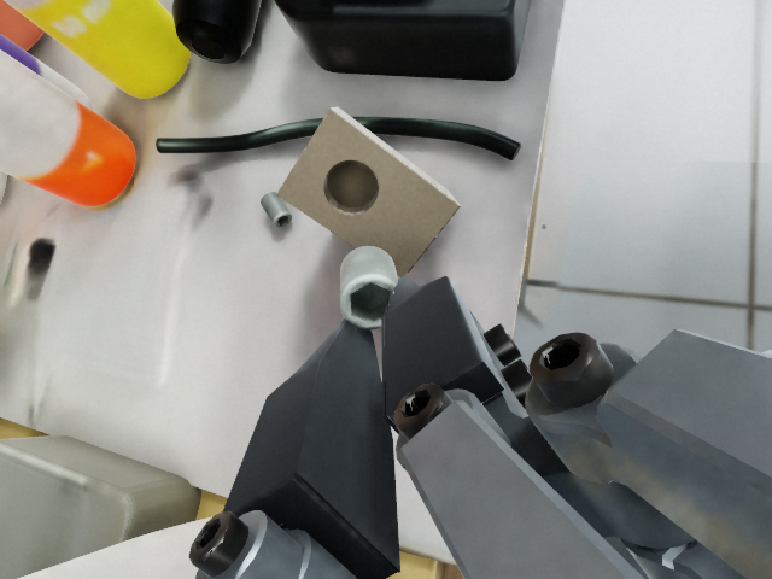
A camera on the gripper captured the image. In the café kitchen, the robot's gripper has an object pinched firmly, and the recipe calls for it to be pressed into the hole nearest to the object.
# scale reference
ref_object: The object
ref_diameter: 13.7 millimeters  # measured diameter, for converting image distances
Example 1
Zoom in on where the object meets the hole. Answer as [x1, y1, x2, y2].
[220, 140, 480, 400]
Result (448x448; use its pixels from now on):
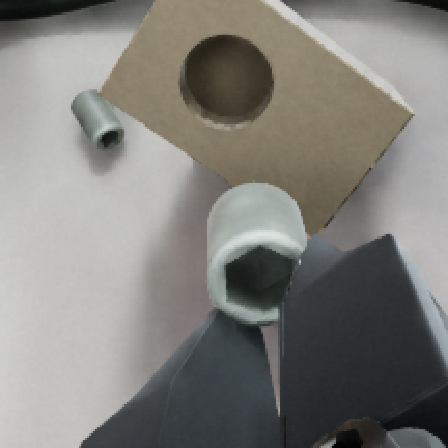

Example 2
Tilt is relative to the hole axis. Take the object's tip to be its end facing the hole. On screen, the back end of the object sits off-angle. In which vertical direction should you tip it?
Up

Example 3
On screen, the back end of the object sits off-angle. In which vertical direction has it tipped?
Down

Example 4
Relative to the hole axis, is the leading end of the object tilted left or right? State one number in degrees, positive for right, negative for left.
-4

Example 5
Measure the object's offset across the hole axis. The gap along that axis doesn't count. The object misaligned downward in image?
Yes

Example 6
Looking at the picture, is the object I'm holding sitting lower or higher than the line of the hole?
lower
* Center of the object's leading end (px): (254,224)
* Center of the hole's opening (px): (226,83)
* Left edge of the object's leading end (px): (207,225)
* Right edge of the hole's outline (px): (273,83)
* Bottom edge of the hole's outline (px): (227,129)
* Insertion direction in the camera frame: [-0.02, -0.39, 0.92]

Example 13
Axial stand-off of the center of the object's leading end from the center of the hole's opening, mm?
Unclear from nearly end-on: about 30 to 46 mm. A side view would settle it.
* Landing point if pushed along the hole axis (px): (257,162)
